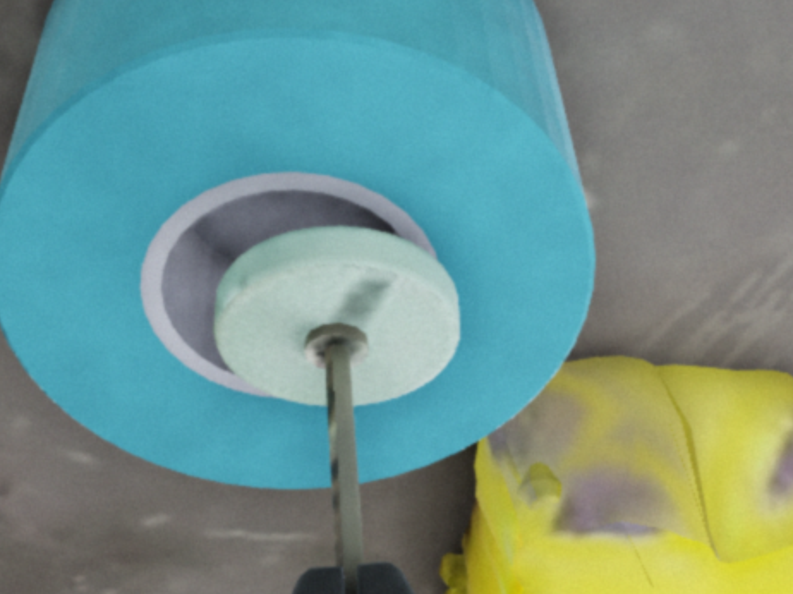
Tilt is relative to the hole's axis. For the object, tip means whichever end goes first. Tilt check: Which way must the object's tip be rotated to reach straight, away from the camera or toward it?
The tip must be rotated 11° away from the camera.
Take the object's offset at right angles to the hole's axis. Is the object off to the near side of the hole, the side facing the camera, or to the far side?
near
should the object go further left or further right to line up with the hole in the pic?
further left
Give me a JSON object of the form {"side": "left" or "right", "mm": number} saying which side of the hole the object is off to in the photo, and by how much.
{"side": "right", "mm": 4.3}
